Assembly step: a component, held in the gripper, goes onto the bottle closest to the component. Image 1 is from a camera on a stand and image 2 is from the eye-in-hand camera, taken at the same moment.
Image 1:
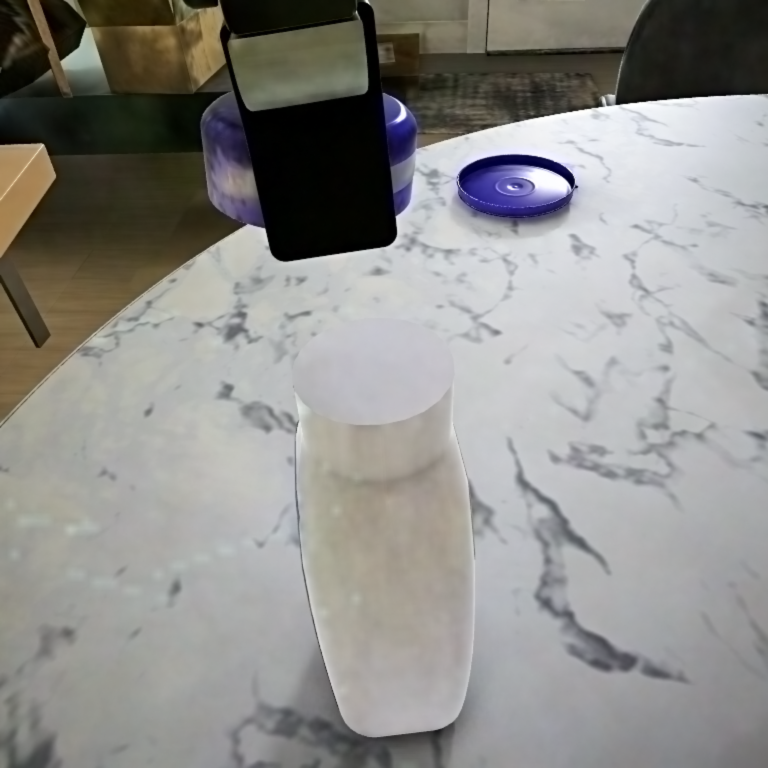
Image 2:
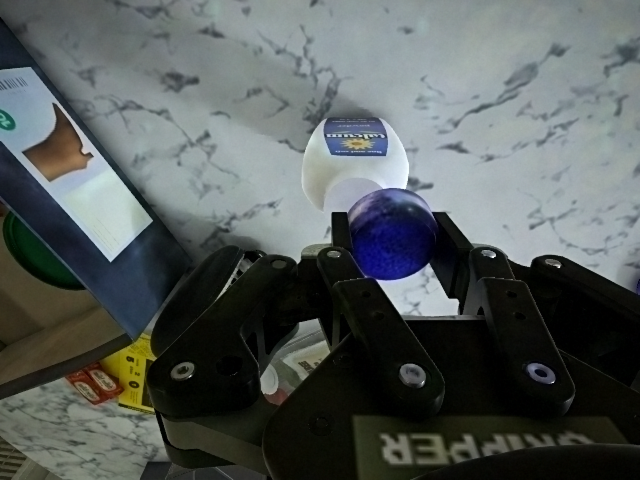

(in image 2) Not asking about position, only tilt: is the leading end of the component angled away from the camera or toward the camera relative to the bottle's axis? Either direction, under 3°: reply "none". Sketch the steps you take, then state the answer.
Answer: Leading end at [387, 226]
10 mm back along its center line: [390, 239]
If it were straight, that would be at [389, 237]
The difference has a component of 2.5 px away from the camera
At about 2.02 px/mm, that's 2.5 / 2.02 = 1.2 mm
Its back end leans asin(1.2 / 10) = 7° that way, so its leading end points toward the camera
So: toward
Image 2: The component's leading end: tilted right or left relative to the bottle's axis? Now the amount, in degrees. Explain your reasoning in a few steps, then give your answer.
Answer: Leading end at [387, 226]
10 mm back along its center line: [390, 239]
If it were straight, that would be at [389, 237]
The difference has a component of 1.2 px right
At about 2.37 px/mm, that's 1.2 / 2.37 = 0.5 mm
Its back end leans asin(0.5 / 10) = 3° that way, so its leading end points left
So: 3° left
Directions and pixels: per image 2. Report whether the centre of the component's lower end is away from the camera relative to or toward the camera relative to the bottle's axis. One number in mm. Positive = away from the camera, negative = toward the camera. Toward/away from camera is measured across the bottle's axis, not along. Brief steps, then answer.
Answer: Image 2: leading end at [387, 226], bottle at [356, 208]
Image 1: leading end at [311, 191], bottle at [372, 366]
Let g be the gap along the axis, d the offset away from image 2's camera, and s the offset to the right in image 2
s ≈ 14.0 mm
In image 2 it looks 8.9 mm out along the axis: 0.42 g + 0.9 d - 0.07 s = 8.9
In image 1 it looks 35.5 mm out along the axis: 0.75 g + 0.14 d + 0.64 s = 35.5
Solving: g = 36.5 mm, d = -6.1 mm
So: -6.1
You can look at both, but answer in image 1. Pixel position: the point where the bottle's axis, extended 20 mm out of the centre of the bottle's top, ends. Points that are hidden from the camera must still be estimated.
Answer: [365, 291]
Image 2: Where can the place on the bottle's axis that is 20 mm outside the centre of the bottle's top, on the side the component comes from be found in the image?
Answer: [357, 225]
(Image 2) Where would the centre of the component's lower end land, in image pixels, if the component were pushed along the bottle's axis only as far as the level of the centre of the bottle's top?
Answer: [380, 195]
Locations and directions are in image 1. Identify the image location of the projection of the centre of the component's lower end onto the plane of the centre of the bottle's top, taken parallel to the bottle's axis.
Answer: [331, 335]
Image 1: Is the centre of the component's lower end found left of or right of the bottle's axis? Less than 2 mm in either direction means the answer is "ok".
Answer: left
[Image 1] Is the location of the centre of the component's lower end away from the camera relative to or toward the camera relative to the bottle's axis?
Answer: away
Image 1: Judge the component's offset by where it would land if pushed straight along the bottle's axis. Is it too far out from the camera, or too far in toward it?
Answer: Too far out from the camera, 12.6 mm.
